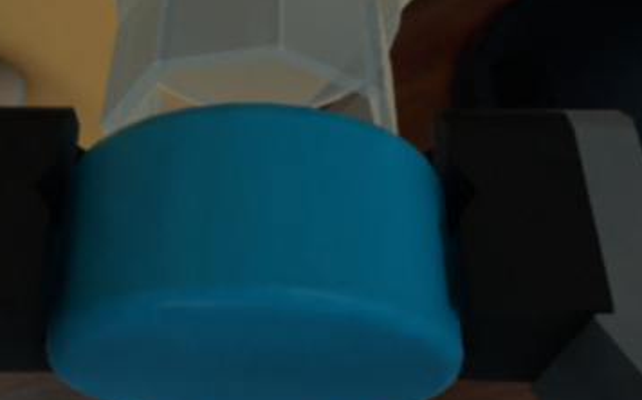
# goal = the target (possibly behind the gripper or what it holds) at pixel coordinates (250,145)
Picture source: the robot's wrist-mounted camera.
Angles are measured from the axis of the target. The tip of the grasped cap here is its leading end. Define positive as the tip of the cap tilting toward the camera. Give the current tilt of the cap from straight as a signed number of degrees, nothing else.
7.1
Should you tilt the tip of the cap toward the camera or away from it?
away
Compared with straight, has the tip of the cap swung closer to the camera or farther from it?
closer
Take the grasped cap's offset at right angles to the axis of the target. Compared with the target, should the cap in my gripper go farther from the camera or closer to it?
It should go closer to the camera.
